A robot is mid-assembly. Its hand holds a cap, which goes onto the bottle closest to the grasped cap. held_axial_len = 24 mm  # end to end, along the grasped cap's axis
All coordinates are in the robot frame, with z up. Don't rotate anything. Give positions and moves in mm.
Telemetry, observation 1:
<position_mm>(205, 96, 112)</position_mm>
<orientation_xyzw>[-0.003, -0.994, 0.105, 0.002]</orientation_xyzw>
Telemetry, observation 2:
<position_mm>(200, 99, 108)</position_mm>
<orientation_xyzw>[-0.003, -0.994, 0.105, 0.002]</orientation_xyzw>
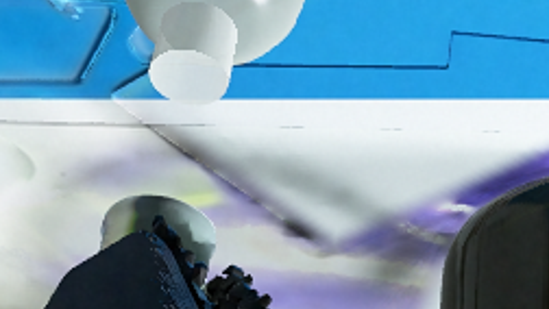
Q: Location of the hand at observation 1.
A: (205, 96, 112)
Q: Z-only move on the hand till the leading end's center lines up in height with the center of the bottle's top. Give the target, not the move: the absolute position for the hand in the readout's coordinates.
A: (200, 99, 86)
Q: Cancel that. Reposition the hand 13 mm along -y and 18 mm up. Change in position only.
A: (0, -13, 18)
